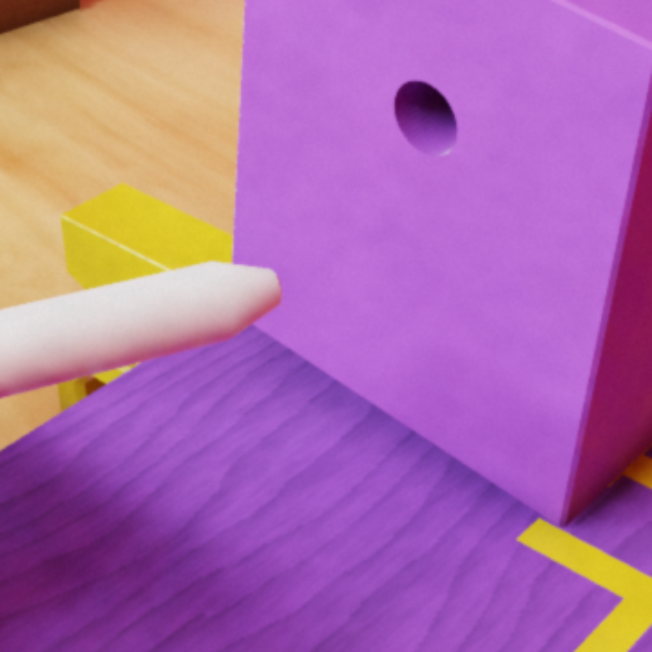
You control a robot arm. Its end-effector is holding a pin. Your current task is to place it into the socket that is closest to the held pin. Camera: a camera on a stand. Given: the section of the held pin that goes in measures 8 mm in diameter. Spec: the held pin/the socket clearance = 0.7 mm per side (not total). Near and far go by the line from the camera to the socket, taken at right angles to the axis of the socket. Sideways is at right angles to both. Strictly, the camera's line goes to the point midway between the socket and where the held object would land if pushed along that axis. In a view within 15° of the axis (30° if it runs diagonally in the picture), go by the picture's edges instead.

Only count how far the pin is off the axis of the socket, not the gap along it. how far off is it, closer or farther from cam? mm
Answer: closer, 1.8 mm
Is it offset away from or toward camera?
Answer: Toward
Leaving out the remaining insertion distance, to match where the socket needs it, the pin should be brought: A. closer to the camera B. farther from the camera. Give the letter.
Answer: B
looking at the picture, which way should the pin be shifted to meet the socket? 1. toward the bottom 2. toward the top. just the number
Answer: 2
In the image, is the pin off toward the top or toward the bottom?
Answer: Bottom
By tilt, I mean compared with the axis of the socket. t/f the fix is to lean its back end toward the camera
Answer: true
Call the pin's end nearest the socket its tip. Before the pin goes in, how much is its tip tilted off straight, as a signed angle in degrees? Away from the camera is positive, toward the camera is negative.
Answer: -17°
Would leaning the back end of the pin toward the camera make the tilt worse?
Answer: No
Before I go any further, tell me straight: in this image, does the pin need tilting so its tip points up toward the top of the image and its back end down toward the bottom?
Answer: Yes
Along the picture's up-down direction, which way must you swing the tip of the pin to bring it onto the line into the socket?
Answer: Upward
